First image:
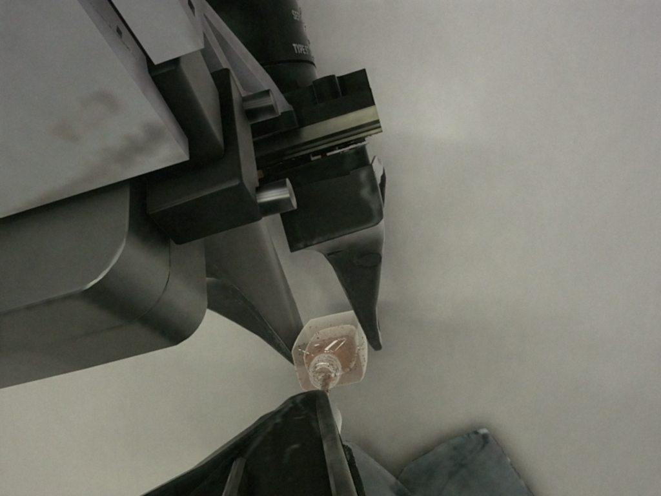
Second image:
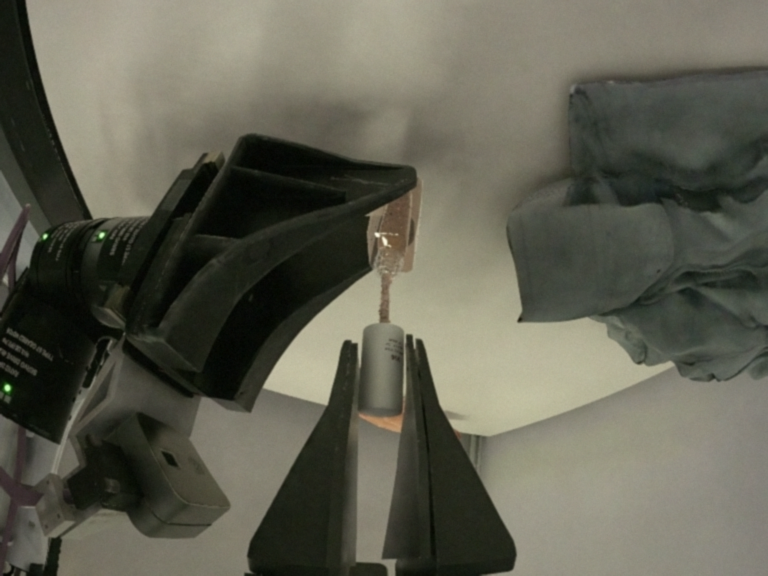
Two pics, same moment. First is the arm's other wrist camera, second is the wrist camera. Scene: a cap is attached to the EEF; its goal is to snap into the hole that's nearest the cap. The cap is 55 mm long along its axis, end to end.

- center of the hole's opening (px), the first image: [323, 375]
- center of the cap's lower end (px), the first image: [328, 376]
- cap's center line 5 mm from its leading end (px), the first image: [326, 384]
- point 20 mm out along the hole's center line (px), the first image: [314, 401]
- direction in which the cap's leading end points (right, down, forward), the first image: [0.11, -0.26, 0.96]
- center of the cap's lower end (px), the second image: [386, 273]
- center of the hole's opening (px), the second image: [386, 274]
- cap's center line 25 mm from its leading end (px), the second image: [383, 331]
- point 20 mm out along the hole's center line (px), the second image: [378, 317]
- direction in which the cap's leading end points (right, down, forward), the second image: [0.04, -0.84, 0.55]
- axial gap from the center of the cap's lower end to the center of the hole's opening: 1.3 mm
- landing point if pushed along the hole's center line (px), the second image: [387, 271]
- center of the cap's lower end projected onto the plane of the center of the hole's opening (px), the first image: [328, 375]
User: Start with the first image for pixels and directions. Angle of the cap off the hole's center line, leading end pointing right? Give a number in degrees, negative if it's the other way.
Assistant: -3
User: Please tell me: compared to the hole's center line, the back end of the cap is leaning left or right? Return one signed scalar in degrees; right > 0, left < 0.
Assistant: 3
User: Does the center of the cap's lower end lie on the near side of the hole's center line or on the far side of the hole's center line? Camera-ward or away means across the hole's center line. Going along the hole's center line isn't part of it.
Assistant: near side
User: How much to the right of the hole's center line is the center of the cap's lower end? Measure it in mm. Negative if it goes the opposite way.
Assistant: 1.7
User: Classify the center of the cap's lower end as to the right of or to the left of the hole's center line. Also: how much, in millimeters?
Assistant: 1.7 mm right
